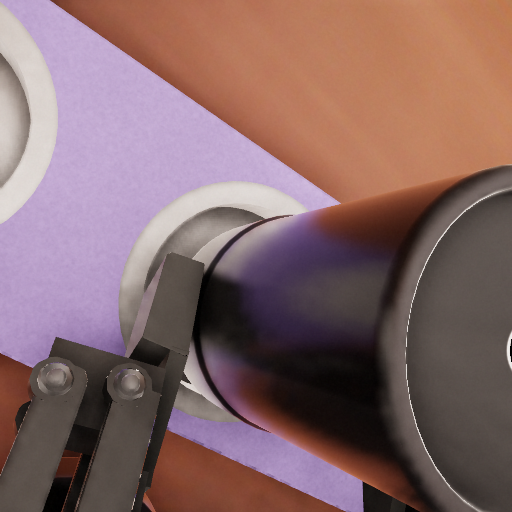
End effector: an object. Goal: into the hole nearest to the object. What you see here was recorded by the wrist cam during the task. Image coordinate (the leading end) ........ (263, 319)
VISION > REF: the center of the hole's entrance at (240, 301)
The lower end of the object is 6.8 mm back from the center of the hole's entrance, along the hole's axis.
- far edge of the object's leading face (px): (343, 340)
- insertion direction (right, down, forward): [-0.37, -0.01, 0.93]
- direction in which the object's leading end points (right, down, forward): [-0.38, 0.06, 0.92]
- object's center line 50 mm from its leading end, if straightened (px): (397, 358)
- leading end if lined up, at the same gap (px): (251, 304)
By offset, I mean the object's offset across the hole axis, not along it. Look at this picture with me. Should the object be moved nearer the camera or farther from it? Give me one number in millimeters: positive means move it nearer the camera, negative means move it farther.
+3.8 mm
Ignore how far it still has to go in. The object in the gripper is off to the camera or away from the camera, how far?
Away from the camera, 3.8 mm.
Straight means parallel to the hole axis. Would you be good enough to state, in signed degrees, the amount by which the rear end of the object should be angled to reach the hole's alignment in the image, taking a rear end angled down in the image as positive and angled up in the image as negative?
+4°
